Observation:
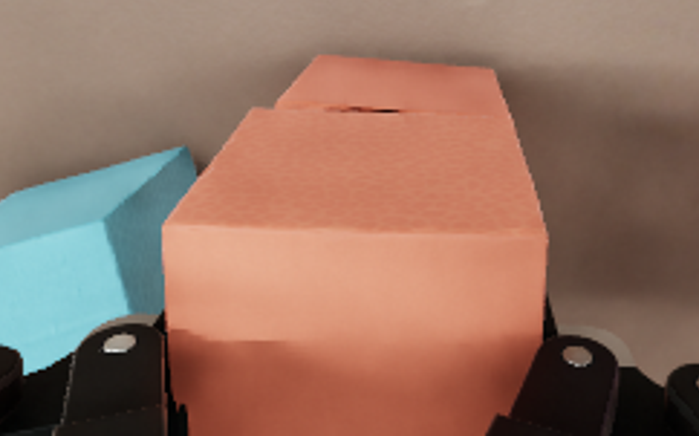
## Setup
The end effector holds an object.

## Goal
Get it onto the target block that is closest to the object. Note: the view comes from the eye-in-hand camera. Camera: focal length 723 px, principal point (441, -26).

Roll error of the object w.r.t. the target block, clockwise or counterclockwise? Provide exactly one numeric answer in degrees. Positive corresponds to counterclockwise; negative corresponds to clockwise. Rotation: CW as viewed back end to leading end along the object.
+5
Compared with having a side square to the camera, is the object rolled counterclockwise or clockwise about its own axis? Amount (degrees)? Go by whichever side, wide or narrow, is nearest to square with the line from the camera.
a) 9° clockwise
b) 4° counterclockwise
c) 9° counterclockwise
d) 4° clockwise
c
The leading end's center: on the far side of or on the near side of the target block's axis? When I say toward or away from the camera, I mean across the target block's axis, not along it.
Near side
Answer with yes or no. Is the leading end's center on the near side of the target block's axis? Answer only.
Yes
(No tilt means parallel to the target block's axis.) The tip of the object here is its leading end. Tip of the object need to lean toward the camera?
No
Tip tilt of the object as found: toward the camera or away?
As found, the tip is tilted 3° toward the camera.
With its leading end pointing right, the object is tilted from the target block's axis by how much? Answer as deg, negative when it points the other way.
-1
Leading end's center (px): (381, 227)
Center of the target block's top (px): (382, 230)
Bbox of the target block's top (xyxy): [255, 97, 512, 359]
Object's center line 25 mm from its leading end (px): (371, 287)
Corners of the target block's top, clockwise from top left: (274, 97), (512, 120), (486, 359), (255, 337)
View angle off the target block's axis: 25°
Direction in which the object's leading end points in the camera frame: [0.00, -0.14, 0.99]
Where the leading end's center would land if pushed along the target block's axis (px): (384, 211)
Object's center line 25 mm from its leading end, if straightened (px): (370, 280)
